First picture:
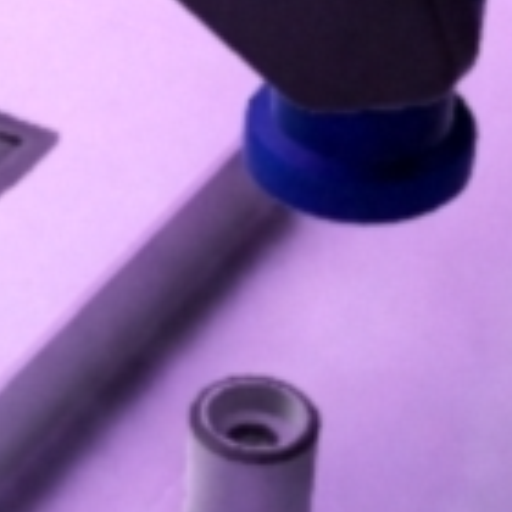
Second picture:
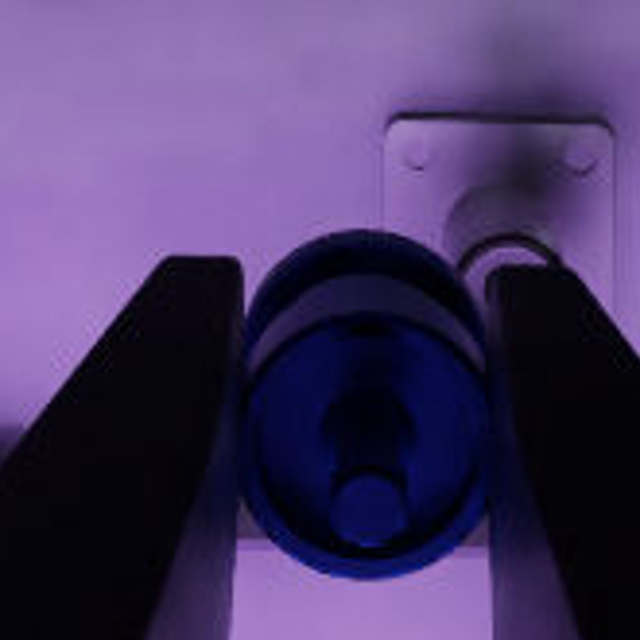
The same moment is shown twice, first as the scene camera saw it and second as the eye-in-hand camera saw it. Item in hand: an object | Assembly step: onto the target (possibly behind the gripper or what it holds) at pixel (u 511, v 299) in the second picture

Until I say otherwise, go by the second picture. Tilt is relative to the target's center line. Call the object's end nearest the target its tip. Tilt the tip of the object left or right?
Right
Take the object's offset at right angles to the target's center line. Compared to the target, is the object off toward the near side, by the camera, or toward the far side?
Toward the near side, 2.2 mm.
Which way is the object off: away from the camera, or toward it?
toward
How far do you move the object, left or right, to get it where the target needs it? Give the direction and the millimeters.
9.5 mm right
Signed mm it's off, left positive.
9.5 mm
